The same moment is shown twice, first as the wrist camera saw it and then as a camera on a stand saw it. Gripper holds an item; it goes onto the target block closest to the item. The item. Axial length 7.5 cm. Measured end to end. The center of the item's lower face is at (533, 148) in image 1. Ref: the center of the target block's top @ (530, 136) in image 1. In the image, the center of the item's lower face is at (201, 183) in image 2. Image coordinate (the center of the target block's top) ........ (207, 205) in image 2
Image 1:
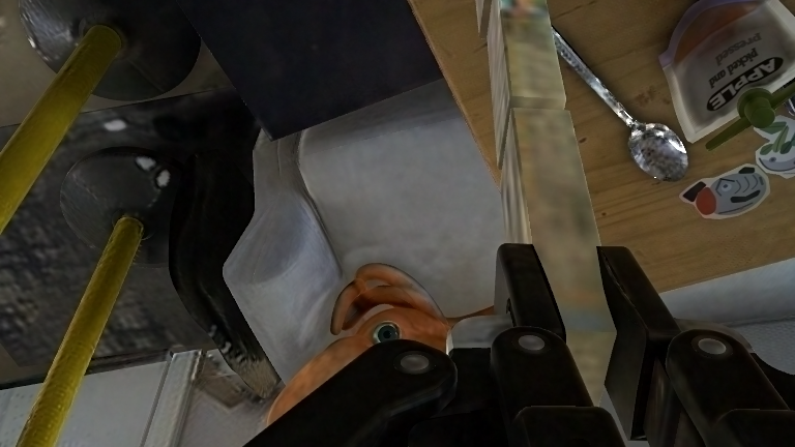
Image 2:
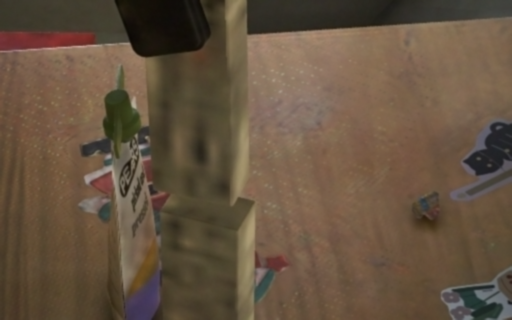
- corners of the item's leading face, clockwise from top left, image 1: (510, 106), (570, 109), (554, 187), (499, 185)
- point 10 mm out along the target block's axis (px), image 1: (534, 158)
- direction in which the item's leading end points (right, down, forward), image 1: [0.04, -0.64, 0.76]
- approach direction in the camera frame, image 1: [0.04, -0.66, 0.75]
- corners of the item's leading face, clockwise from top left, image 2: (171, 160), (250, 176), (232, 207), (152, 190)
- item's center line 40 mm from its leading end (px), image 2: (195, 71)
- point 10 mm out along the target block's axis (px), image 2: (207, 179)
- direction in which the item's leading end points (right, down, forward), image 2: [0.02, 0.79, 0.61]
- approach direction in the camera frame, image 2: [0.00, 0.78, 0.62]
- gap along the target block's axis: 0.0080 m
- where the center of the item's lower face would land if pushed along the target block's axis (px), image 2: (202, 204)
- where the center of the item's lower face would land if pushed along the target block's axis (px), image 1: (530, 131)

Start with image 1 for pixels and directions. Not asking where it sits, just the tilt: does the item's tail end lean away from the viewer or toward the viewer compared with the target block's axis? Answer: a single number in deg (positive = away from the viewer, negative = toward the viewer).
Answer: -1

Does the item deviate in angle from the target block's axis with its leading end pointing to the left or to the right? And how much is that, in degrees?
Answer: 0°

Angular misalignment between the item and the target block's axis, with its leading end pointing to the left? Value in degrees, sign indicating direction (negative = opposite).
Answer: 0

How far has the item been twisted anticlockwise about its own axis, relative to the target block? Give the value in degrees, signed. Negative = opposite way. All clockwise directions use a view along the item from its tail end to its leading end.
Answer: 1

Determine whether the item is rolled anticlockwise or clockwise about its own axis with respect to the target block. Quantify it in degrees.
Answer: anticlockwise, 1°

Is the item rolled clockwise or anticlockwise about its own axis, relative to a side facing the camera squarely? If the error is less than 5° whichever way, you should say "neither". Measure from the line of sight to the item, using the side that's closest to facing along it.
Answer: clockwise

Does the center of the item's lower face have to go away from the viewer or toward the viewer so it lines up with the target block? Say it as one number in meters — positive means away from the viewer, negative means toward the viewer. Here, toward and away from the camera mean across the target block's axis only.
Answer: 0.0017

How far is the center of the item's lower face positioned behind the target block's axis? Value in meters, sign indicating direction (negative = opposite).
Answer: -0.0017

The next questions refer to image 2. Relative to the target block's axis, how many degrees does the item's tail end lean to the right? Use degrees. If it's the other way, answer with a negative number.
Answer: -1

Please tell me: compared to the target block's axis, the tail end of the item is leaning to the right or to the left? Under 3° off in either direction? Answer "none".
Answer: none

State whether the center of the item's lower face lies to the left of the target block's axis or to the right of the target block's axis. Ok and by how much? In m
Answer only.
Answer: left, 0.0017 m

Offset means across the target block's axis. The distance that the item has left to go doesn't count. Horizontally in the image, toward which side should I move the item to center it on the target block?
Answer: The right.
